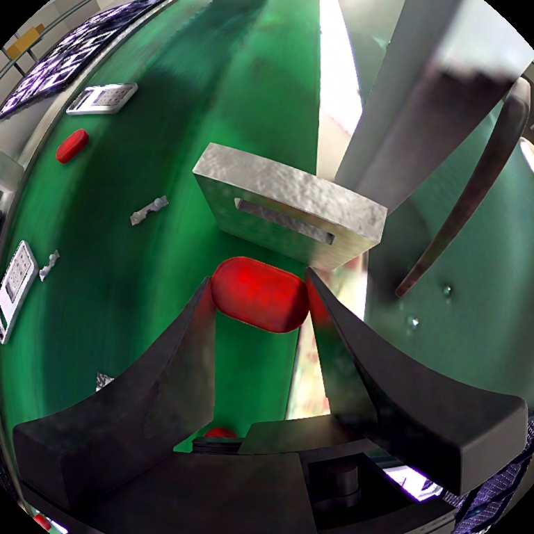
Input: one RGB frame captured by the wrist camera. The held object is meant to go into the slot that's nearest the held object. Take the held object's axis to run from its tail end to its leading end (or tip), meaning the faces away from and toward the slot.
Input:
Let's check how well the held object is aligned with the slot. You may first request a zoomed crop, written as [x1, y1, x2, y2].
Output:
[190, 160, 390, 360]
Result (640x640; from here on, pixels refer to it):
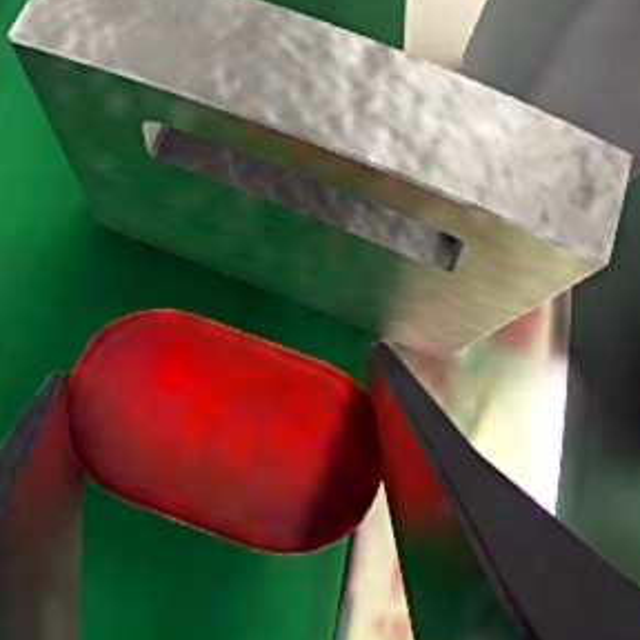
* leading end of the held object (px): (258, 342)
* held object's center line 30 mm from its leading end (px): (198, 503)
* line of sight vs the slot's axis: 68 degrees
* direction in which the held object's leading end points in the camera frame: [0.35, -0.92, 0.17]
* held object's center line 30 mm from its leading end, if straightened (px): (193, 501)
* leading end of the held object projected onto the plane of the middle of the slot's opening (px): (307, 222)
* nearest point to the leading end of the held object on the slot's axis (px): (251, 324)
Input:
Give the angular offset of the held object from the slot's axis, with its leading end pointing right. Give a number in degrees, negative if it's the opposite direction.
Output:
-1
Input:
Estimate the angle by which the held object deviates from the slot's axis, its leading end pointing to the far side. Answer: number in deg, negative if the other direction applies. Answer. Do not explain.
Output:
0
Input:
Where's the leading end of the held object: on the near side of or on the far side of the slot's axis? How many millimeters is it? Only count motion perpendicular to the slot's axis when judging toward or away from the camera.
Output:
far side, 11.5 mm
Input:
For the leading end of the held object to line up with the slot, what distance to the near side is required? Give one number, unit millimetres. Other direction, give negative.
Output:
11.5
